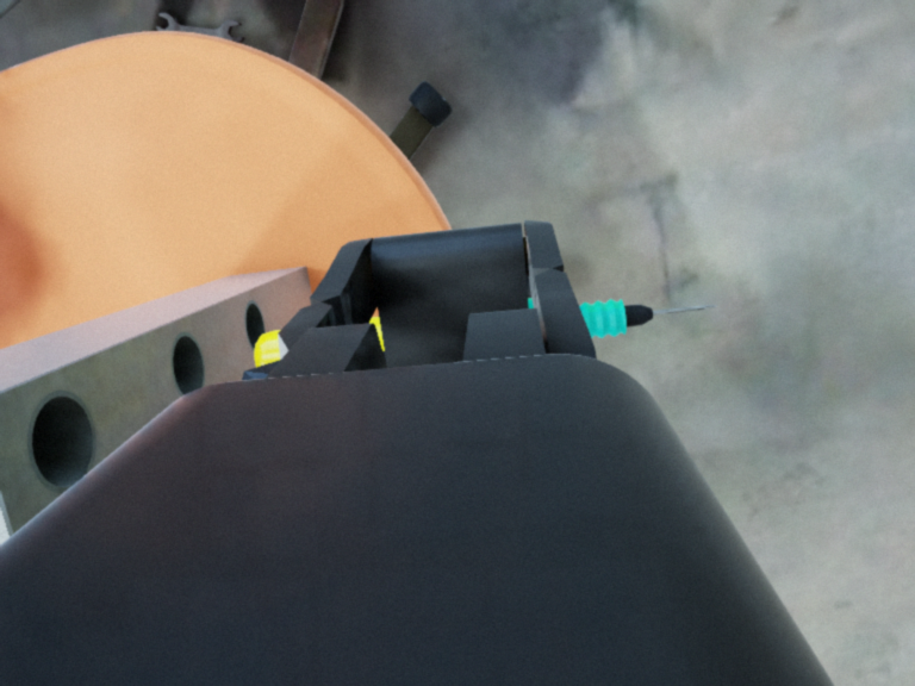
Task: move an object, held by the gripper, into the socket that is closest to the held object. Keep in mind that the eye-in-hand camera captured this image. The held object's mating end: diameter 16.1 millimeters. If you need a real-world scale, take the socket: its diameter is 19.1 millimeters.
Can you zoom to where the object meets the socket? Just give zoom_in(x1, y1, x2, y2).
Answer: zoom_in(130, 280, 310, 460)
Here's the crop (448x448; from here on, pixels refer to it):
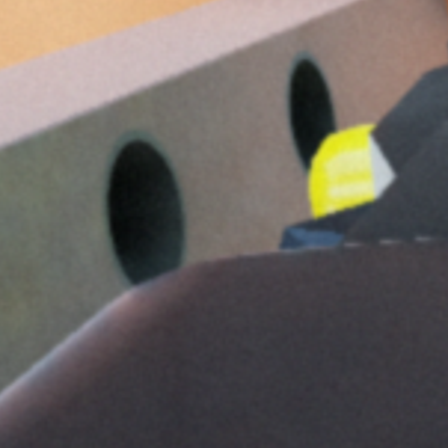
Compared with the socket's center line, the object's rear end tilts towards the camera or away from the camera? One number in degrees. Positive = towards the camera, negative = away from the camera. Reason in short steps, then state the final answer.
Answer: Leading end at (323, 196)
10 mm back along its center line: (405, 187)
If it were straight, that would be at (405, 187)
The difference has a component of 0.9 px towards the camera
At about 2.6 px/mm, that's 0.9 / 2.6 = 0.3 mm
Its rear end leans asin(0.3 / 10) = 2° that way, so its leading end points away from the camera
Answer: +2
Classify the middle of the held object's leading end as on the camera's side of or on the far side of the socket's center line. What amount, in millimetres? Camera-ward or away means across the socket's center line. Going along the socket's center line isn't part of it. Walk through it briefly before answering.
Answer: Leading end at (323, 196), socket at (147, 217)
Gap along the axis ≈ 23.5 mm
Pushed straight in, it lands at (131, 219)
Its miss has a component of 15.3 px towards the camera
Scale that way ≈ 3.91 px/mm
Offset = 15.3 / 3.91 = 3.9 mm
Answer: 3.9 mm to the camera's side
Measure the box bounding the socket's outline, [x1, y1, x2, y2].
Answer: [107, 140, 183, 295]
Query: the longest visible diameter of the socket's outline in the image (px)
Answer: 156
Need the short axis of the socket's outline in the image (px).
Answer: 73
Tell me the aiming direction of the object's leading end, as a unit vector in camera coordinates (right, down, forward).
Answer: [-0.99, 0.11, 0.09]
